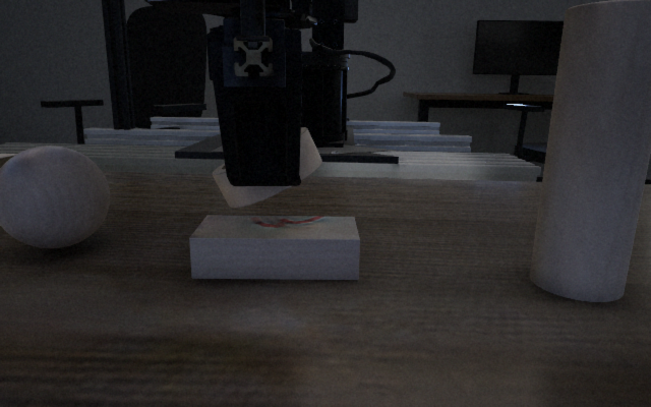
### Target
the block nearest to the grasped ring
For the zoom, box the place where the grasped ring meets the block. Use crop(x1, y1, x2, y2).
crop(120, 30, 480, 390)
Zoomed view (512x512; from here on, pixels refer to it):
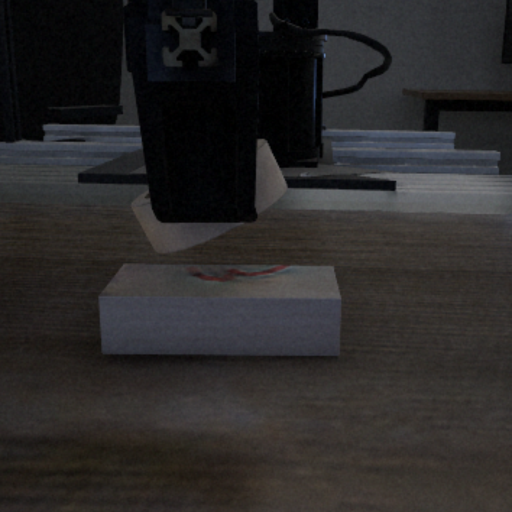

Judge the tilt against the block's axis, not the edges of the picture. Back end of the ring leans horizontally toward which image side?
Left

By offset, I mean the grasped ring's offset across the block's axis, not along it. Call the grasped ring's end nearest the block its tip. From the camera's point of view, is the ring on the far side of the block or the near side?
The far side

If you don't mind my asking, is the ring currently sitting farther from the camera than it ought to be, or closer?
farther

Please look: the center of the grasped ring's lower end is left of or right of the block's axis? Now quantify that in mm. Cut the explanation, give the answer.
left, 0.6 mm

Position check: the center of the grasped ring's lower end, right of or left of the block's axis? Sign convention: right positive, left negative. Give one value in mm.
-0.6

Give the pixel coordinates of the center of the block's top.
(224, 279)

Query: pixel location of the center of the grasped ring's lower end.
(221, 218)

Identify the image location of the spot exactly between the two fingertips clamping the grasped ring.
(204, 206)

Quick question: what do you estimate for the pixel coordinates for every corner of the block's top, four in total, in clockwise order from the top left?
(123, 263), (333, 265), (343, 298), (95, 296)

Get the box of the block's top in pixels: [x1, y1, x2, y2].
[95, 263, 343, 298]

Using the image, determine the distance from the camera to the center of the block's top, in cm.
17.6 cm

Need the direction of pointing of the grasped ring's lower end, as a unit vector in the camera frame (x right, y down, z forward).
[0.41, 0.87, 0.27]

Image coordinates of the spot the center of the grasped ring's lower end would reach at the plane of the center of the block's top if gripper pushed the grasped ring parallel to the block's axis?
(222, 263)
